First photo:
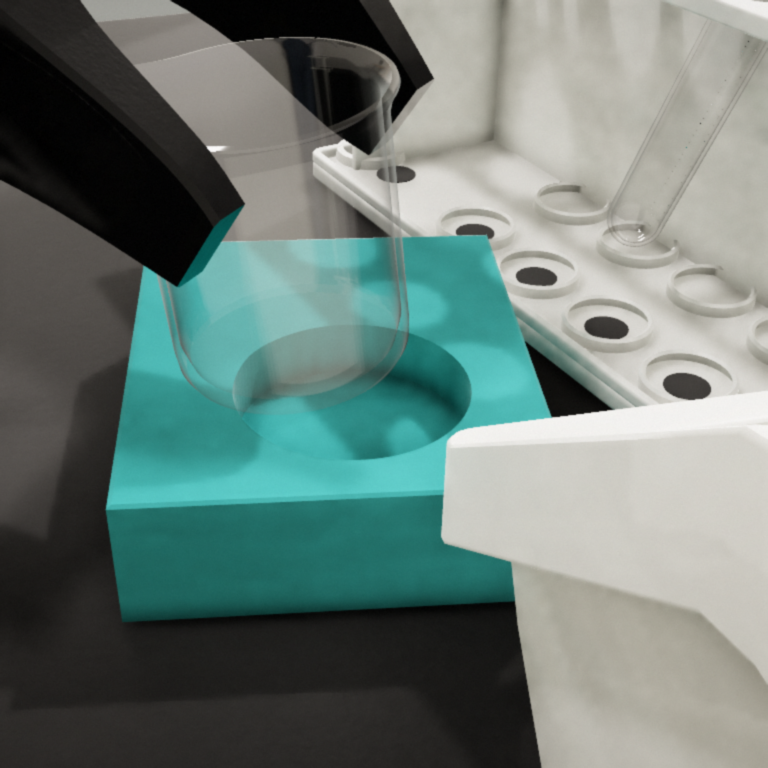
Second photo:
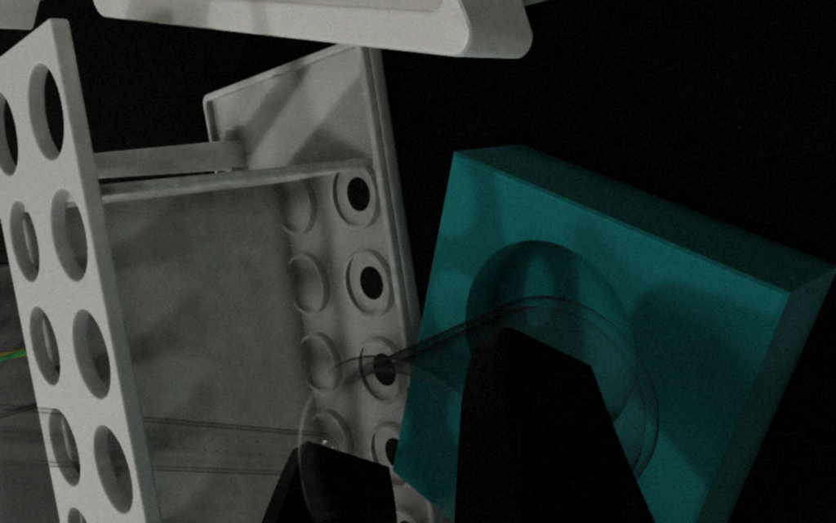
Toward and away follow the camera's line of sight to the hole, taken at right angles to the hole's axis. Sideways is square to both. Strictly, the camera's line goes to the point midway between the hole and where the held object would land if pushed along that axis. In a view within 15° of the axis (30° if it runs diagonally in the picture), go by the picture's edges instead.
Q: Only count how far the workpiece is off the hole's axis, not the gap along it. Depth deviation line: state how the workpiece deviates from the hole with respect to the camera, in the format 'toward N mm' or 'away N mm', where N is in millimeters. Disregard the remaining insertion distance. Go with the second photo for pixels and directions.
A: toward 2.6 mm
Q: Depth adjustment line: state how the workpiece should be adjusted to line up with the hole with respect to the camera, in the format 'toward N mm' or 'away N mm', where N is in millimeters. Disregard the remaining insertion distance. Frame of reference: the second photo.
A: away 2.6 mm
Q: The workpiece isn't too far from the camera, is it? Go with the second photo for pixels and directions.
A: No, it isn't.
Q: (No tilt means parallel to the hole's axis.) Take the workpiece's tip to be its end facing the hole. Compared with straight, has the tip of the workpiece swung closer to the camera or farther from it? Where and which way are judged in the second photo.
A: farther
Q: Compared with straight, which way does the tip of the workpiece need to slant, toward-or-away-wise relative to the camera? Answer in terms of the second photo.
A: Toward the camera
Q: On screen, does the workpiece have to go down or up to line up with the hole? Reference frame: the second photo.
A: Up
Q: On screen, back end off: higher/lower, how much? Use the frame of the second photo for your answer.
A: Lower, 4°
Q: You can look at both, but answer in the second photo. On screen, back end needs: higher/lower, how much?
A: Higher, 4°
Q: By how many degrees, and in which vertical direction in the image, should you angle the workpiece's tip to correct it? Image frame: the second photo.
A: 4° down
